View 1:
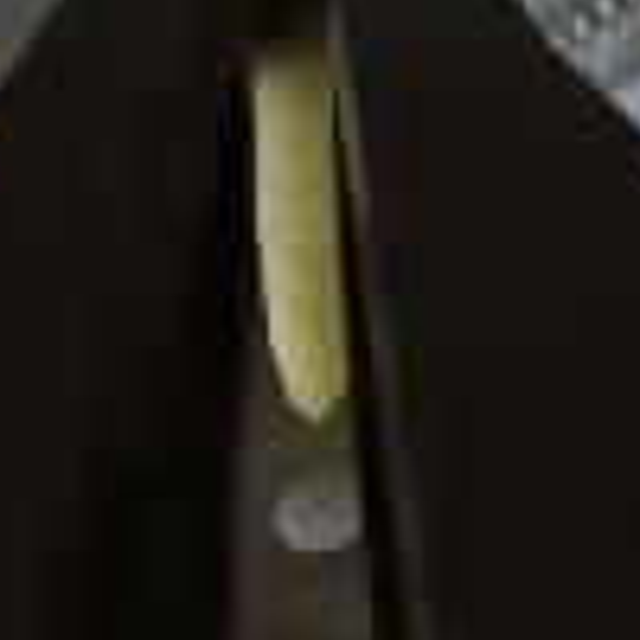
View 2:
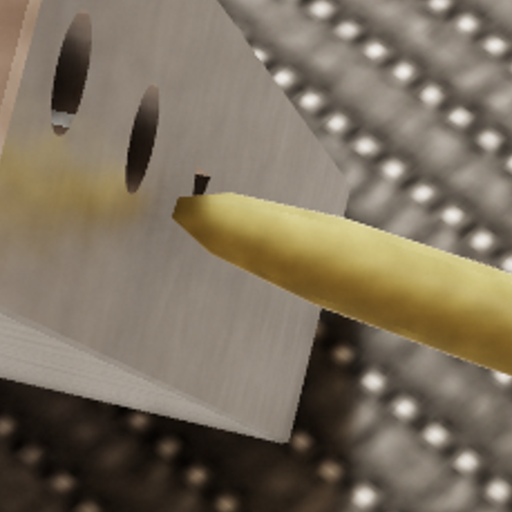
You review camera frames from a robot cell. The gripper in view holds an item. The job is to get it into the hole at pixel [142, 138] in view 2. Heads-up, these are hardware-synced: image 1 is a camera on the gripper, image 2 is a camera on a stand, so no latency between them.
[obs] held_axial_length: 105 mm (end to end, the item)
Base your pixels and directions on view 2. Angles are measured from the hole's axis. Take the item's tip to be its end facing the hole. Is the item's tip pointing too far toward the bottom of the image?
No

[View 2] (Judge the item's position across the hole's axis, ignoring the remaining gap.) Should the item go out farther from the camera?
No

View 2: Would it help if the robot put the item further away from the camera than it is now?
No

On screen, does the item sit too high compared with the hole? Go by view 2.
No

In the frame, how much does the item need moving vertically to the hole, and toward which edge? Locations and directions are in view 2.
3.8 mm, toward the top edge

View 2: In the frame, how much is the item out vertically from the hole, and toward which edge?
3.8 mm, toward the bottom edge

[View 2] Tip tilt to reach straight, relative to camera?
14° away from the camera.

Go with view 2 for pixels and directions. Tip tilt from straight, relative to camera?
14° toward the camera.
